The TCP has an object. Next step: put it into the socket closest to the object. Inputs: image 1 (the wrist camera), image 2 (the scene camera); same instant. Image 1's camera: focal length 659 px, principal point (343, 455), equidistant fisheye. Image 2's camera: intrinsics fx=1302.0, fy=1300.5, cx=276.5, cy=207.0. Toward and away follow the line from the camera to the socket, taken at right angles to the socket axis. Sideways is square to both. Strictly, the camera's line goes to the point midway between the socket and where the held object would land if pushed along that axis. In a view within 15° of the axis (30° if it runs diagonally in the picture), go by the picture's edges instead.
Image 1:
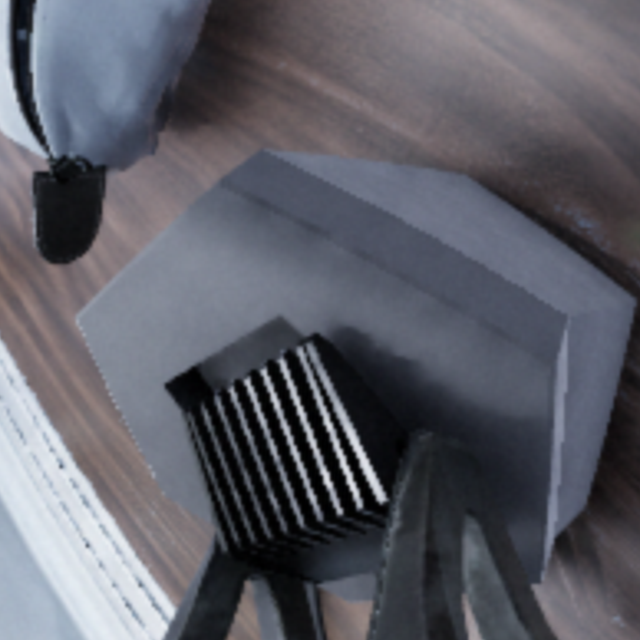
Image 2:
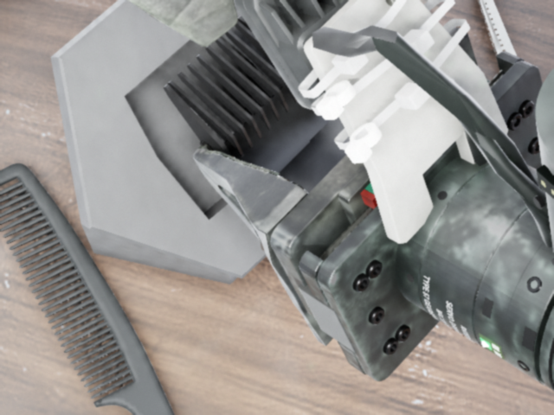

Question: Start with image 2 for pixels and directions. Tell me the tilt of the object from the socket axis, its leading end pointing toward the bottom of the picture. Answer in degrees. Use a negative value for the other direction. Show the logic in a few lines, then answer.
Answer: Leading end at (245, 106)
10 mm back along its center line: (255, 104)
If it were straight, that would be at (254, 107)
The difference has a component of 2.6 px toward the top of the picture
At about 2.73 px/mm, that's 2.6 / 2.73 = 1.0 mm
Its back end leans asin(1.0 / 10) = 6° that way, so its leading end points toward the bottom of the picture
=> 6
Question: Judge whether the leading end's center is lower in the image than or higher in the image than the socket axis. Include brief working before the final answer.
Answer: Leading end at (245, 106), socket at (216, 117)
Gap along the axis ≈ 5.0 mm
Pushed straight in, it lands at (240, 105)
Its miss has a component of 14.6 px toward the top of the picture
Scale that way ≈ 2.66 px/mm
Offset = 14.6 / 2.66 = 5.5 mm
=> higher
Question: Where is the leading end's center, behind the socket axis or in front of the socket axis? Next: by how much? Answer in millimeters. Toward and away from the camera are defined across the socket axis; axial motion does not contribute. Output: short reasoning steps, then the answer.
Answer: Image 2: leading end at (245, 106), socket at (216, 117)
Image 1: leading end at (330, 465), socket at (300, 449)
Let g be the gap along the axis, d the offset away from image 2's camera, and s the offset downward in image 2
s ≈ -5.5 mm
In image 2 it looks 10.0 mm out along the axis: 0.32 g + 0.95 d + 0.02 s = 10.0
In image 1 it looks -0.5 mm out along the axis: 0.81 g - 0.17 d + 0.56 s = -0.5
Solving: g = 5.1 mm, d = 8.9 mm
=> behind, 8.9 mm
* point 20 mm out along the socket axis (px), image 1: (257, 517)
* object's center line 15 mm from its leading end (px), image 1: (301, 516)
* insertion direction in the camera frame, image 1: [0.40, -0.69, 0.61]
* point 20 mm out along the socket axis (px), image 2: (233, 119)
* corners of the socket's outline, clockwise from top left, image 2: (114, 104), (222, 11), (312, 128), (210, 221)
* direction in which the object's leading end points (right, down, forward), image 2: [-0.40, -0.02, 0.92]
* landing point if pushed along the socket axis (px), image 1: (339, 449)
